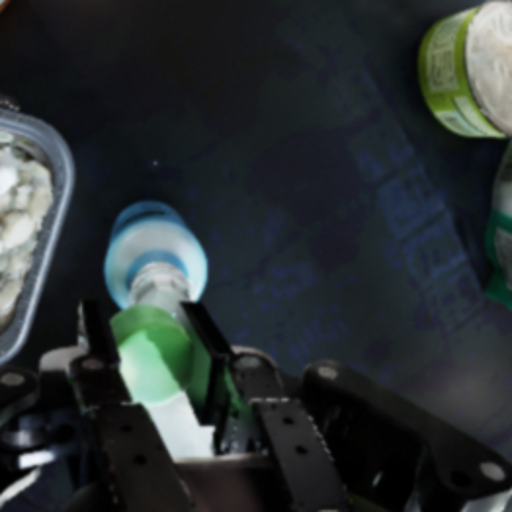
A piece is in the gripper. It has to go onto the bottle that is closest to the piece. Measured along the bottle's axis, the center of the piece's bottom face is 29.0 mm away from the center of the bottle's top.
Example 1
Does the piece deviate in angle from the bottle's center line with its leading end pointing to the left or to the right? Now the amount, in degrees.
9 degrees left
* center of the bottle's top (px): (164, 314)
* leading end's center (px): (141, 343)
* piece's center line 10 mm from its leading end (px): (147, 356)
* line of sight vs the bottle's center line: 17 degrees
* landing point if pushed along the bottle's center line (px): (140, 315)
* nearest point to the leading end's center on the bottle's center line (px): (169, 342)
